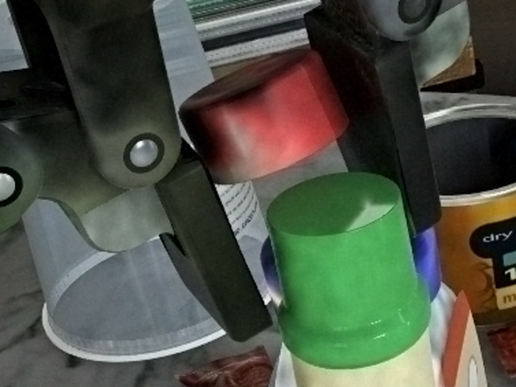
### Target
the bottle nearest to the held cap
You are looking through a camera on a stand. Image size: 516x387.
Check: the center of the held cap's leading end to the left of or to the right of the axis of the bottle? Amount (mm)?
6.4 mm left
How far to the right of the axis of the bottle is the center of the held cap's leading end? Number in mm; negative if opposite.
-6.4
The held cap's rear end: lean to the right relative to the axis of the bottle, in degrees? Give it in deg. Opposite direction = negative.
-11
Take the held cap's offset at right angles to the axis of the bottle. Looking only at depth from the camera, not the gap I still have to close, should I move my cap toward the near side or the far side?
Toward the near side.
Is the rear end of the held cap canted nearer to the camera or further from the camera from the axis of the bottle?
further
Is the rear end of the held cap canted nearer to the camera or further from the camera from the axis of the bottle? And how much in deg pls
10° further
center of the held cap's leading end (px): (280, 150)
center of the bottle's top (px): (332, 201)
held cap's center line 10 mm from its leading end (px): (254, 94)
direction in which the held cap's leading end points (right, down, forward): [0.37, 0.85, 0.37]
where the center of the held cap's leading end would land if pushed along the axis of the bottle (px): (286, 177)
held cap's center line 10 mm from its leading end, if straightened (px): (267, 93)
